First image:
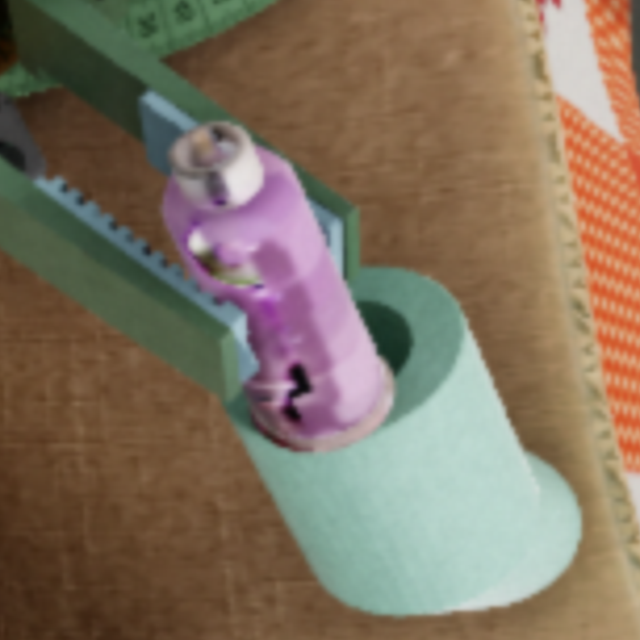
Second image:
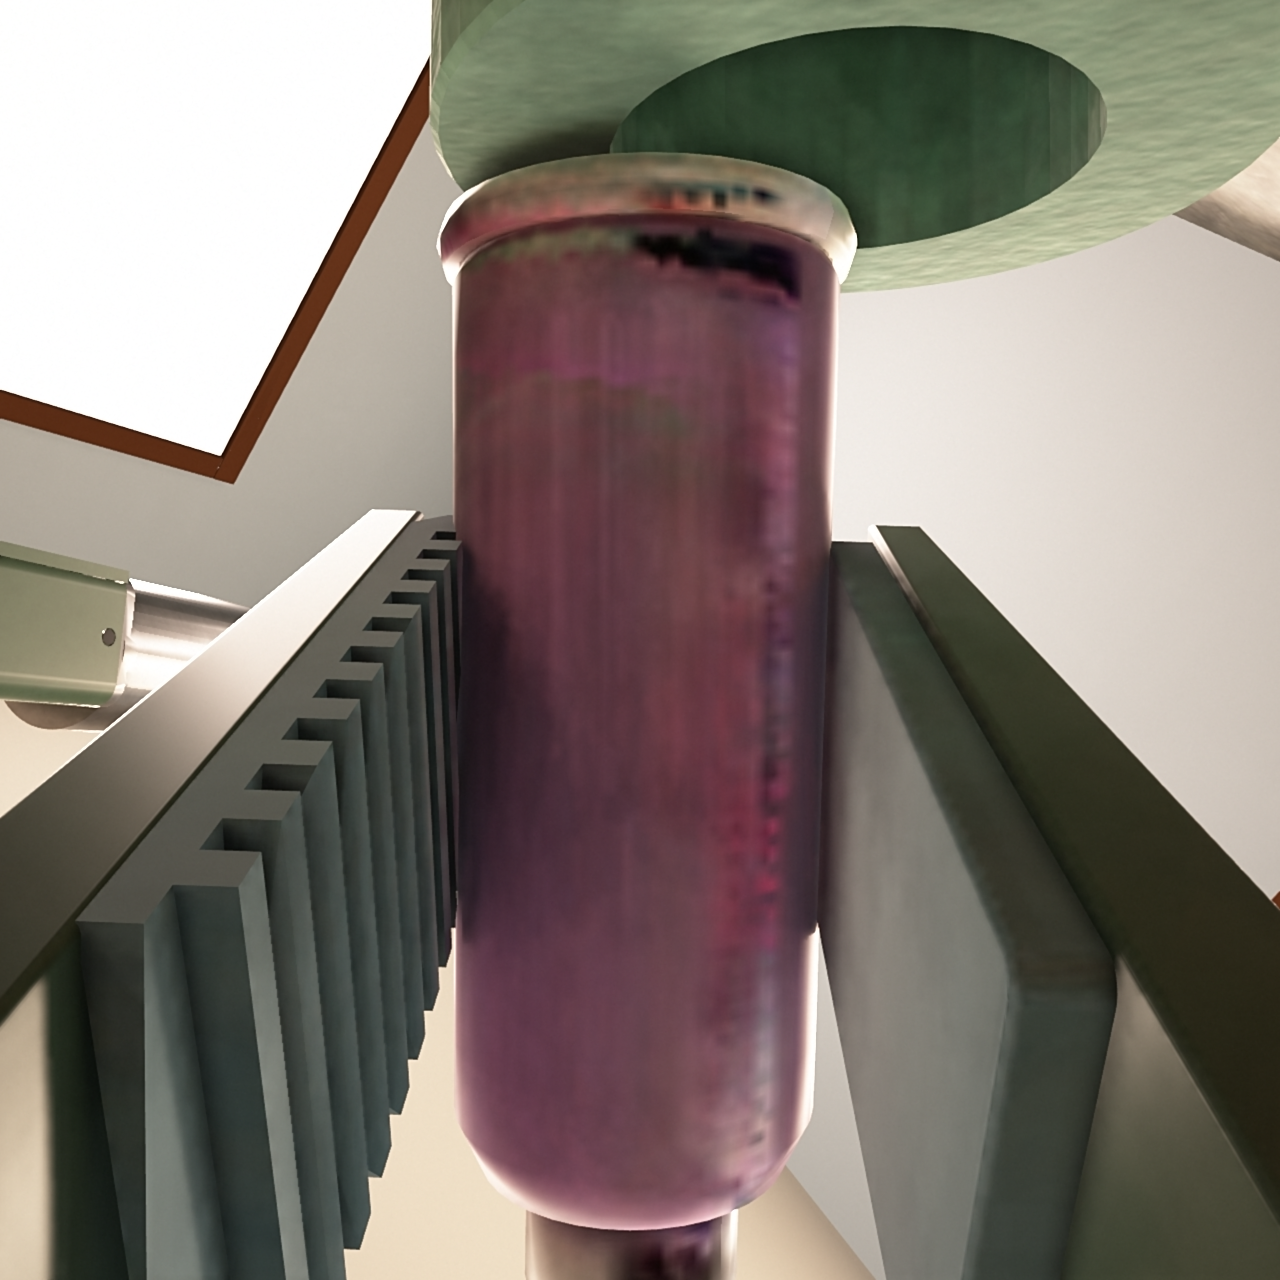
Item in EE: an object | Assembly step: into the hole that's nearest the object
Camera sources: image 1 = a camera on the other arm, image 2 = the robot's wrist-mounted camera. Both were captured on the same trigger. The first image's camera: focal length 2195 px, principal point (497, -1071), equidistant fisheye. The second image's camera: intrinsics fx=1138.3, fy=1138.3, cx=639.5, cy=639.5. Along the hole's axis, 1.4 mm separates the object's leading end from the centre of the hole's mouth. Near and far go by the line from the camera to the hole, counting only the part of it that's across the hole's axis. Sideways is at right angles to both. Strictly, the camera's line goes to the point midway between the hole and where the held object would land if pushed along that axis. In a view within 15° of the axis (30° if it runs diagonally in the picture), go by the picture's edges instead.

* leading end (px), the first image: (323, 400)
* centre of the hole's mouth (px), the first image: (339, 352)
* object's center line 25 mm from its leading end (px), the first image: (287, 315)
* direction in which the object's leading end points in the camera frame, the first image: [0.22, 0.96, 0.19]
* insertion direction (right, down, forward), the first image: [0.26, 0.95, 0.16]
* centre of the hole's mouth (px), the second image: (848, 162)
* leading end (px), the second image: (646, 233)
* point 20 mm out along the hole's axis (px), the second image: (848, 496)
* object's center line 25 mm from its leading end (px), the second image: (647, 610)
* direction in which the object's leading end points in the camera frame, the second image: [0.00, -1.00, -0.03]
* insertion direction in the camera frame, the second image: [0.00, -1.00, 0.02]
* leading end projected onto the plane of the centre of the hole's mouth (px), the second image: (646, 212)
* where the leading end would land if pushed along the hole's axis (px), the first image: (325, 405)

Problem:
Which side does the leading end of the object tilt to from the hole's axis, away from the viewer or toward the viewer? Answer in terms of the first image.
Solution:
away

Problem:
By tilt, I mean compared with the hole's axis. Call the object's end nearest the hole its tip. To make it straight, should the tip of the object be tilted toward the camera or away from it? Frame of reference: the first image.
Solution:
The tip should be tilted 2° toward the camera.

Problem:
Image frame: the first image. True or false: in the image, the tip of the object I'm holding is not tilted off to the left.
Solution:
False

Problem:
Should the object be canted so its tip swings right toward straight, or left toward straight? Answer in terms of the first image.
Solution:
Right

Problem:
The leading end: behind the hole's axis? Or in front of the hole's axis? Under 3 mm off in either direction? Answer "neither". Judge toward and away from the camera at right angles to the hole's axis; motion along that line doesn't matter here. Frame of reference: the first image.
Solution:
in front

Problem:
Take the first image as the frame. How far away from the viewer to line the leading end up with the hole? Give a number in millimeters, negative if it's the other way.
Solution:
12.5
